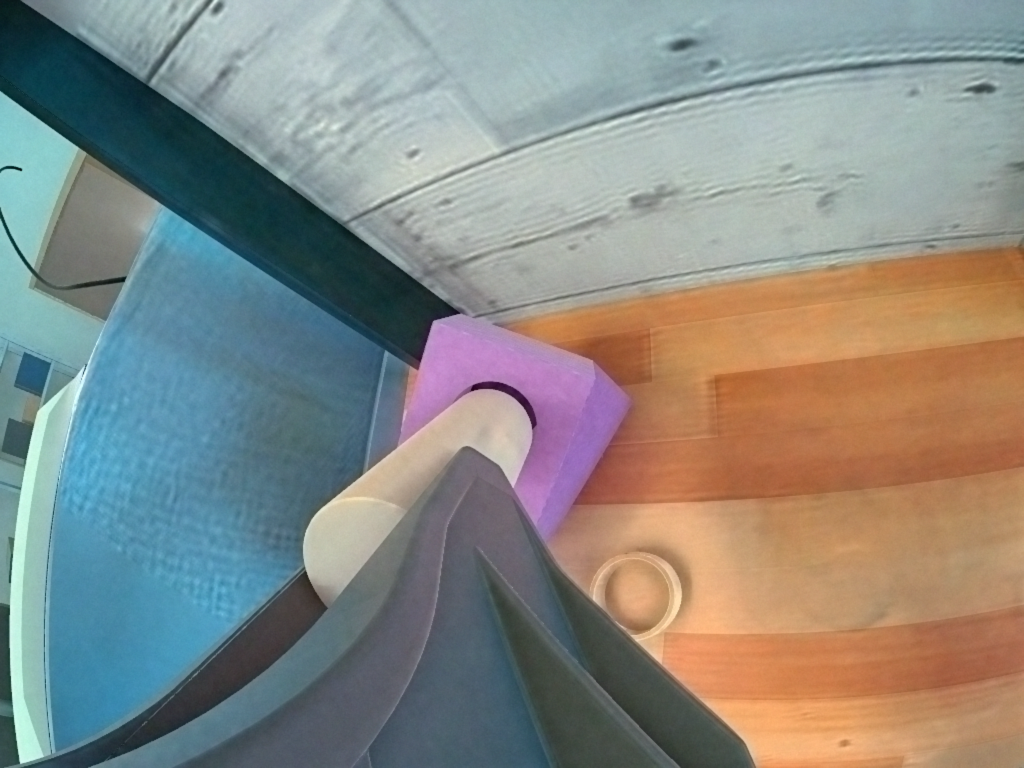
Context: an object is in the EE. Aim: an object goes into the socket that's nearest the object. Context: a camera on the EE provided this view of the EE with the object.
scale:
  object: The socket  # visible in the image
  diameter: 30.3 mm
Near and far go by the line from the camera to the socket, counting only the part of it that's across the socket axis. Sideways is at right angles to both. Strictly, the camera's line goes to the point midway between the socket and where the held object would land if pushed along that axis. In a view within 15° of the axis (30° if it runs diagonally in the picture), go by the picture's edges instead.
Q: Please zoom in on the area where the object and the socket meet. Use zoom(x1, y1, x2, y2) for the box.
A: zoom(380, 330, 580, 530)
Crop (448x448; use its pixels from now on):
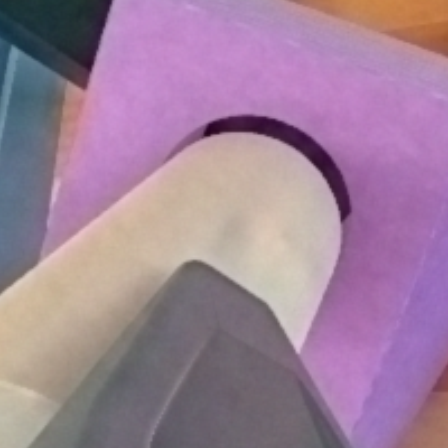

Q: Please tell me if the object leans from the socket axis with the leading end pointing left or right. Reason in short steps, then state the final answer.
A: Leading end at (243, 228)
10 mm back along its center line: (229, 247)
If it were straight, that would be at (230, 249)
The difference has a component of 2.3 px left
At about 7.17 px/mm, that's 2.3 / 7.17 = 0.3 mm
Its rear end leans asin(0.3 / 10) = 2° that way, so its leading end points right
=> Right

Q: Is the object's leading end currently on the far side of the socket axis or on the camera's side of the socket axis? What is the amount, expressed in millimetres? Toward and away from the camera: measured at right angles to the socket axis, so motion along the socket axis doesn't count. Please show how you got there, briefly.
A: Leading end at (243, 228), socket at (250, 214)
Gap along the axis ≈ 2.0 mm
Pushed straight in, it lands at (246, 224)
Its miss has a component of 10.7 px away from the camera
Scale that way ≈ 6.28 px/mm
Offset = 10.7 / 6.28 = 1.7 mm
=> Far side, 1.7 mm

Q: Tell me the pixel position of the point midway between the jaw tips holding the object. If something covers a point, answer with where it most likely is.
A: (88, 371)

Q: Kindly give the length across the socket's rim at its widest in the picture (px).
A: 202 px

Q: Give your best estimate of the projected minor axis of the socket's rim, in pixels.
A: 189 px

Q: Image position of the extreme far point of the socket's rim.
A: (201, 292)

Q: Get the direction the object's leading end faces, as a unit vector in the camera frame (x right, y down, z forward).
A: [0.16, -0.18, 0.97]

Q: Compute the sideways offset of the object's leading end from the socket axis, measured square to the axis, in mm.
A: 1.7 mm
